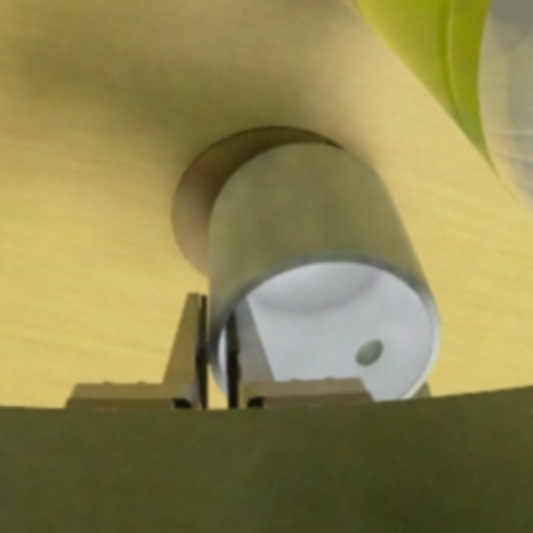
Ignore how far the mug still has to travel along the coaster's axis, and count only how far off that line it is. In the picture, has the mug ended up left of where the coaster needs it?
No
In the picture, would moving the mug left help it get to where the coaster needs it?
Yes
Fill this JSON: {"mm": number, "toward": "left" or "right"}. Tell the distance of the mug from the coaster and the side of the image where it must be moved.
{"mm": 13.7, "toward": "left"}
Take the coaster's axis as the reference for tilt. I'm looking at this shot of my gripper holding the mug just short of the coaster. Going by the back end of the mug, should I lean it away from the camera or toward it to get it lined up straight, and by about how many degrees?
Away from the camera, 10.0°
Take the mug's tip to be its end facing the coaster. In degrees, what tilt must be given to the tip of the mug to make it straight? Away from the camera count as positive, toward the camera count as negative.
-10.0°
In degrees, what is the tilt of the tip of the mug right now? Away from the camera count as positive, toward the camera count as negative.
+10.0°
